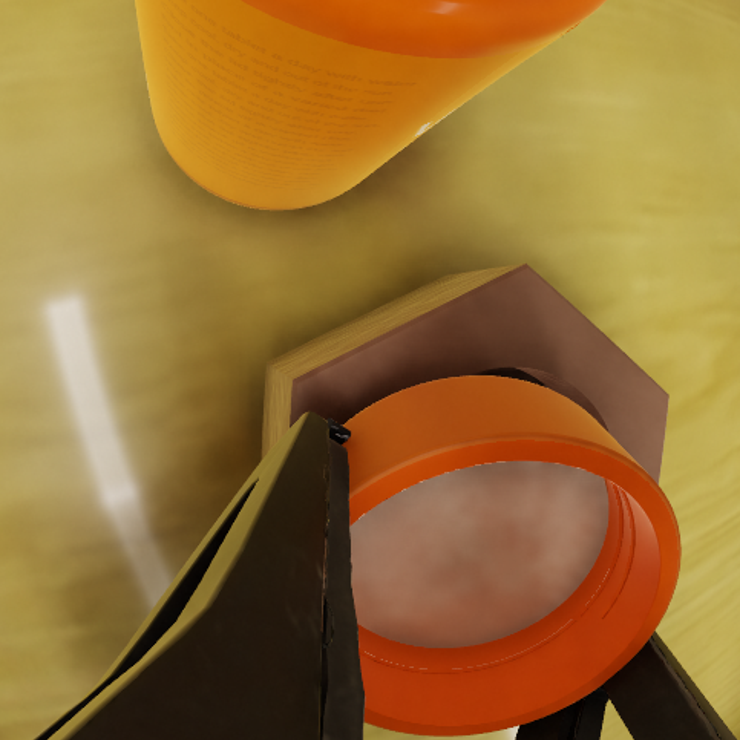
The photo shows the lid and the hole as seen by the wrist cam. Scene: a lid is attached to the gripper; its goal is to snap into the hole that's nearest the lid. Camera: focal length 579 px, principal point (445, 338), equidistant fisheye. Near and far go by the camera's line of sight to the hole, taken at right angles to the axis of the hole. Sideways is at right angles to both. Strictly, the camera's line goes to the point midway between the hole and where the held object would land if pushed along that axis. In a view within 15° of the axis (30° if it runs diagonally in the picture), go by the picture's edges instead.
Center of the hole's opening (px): (505, 514)
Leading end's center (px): (463, 532)
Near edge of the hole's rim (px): (392, 435)
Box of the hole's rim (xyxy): [362, 367, 618, 643]
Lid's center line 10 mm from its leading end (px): (477, 576)
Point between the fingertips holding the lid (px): (471, 550)
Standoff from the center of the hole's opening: 11 mm
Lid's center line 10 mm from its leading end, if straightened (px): (496, 557)
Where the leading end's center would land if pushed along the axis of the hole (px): (434, 511)
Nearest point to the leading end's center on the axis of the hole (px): (539, 533)
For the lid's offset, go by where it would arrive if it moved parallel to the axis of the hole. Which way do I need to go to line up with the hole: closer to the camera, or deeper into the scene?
Deeper into the scene.
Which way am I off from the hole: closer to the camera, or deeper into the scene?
Closer to the camera.
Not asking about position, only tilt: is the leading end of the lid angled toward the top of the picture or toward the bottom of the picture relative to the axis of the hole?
Up
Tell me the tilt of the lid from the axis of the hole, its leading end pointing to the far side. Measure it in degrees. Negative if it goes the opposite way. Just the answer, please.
+2
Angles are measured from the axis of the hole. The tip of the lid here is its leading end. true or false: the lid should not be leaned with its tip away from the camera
true
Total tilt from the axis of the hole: 21°
